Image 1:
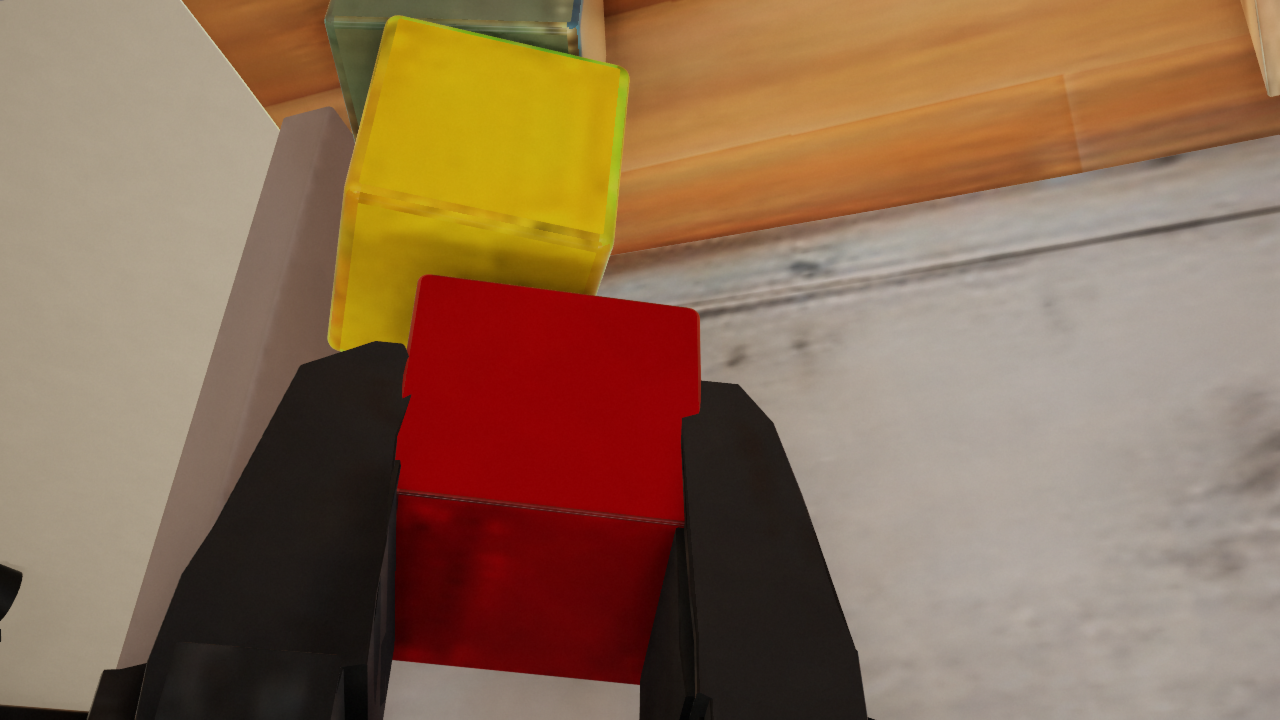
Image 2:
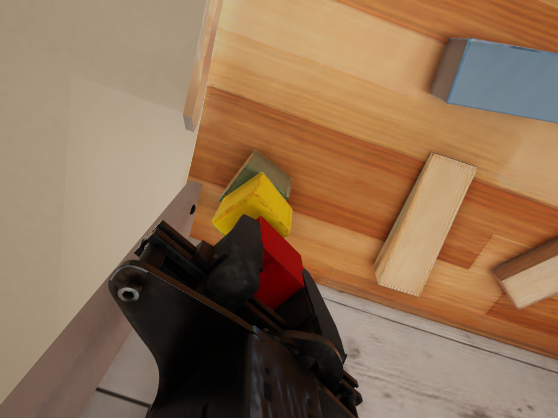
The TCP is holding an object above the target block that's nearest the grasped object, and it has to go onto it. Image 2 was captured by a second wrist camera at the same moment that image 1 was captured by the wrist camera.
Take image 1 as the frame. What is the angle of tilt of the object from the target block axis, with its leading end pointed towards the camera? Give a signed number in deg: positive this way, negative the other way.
-7
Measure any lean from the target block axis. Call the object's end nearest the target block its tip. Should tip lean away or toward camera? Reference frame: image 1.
toward
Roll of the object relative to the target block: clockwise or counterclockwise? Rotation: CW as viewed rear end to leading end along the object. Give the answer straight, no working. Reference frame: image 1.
Counterclockwise
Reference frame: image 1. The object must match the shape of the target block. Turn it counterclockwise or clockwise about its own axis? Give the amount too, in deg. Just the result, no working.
Clockwise, 5 deg
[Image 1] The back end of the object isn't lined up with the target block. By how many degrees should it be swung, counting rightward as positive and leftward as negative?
-2°
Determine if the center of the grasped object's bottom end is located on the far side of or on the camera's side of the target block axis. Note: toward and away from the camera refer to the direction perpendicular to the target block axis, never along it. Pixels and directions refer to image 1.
Far side
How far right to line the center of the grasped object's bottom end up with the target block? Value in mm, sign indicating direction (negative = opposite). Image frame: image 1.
-10.4
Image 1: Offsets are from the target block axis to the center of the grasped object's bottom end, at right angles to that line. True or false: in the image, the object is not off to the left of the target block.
True
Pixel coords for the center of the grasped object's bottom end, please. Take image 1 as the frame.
[545, 380]
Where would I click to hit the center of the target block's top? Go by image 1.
[461, 303]
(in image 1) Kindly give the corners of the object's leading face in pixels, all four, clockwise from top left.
[418, 270], [700, 307], [654, 474], [405, 445]
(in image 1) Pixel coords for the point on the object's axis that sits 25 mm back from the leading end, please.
[530, 564]
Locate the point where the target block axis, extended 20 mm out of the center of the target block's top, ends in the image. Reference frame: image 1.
[435, 452]
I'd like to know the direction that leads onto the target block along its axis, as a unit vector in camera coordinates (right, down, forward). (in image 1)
[0.07, -0.80, 0.60]
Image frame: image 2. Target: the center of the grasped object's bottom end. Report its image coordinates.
[259, 252]
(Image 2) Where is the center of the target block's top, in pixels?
[250, 228]
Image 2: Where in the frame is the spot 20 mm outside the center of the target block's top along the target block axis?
[243, 250]
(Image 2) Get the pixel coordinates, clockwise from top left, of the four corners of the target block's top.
[209, 222], [255, 191], [291, 235], [246, 262]
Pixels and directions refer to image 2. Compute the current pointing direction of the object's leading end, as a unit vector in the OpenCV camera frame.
[-0.03, -0.38, 0.92]
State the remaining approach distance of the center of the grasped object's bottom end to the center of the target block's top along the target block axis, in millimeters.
7.5 mm
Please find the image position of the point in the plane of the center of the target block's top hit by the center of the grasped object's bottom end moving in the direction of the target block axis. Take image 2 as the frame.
[261, 244]
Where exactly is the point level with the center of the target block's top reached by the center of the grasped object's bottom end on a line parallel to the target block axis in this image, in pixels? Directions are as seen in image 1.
[551, 326]
